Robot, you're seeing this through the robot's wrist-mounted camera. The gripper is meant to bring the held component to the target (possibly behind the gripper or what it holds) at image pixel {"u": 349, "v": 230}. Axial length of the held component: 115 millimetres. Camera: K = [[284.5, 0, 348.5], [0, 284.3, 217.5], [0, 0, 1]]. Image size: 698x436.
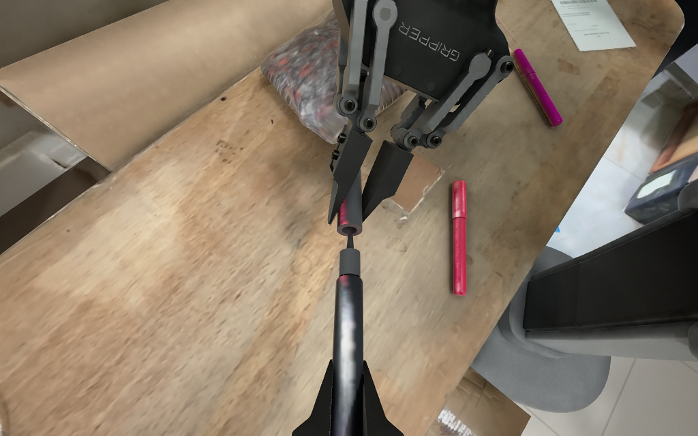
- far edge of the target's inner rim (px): (349, 233)
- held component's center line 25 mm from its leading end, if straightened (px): (350, 274)
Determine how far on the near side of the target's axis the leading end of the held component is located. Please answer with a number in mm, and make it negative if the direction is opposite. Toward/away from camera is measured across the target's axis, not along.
0
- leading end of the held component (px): (350, 234)
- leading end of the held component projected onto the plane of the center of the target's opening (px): (350, 230)
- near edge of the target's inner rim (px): (349, 226)
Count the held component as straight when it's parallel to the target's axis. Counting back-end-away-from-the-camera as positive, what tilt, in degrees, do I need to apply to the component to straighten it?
3.3 degrees
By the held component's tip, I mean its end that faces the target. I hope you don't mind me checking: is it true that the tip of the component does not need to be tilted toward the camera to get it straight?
No
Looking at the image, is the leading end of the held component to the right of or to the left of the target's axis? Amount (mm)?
1 mm right
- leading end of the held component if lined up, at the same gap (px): (349, 234)
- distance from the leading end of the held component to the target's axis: 1 mm
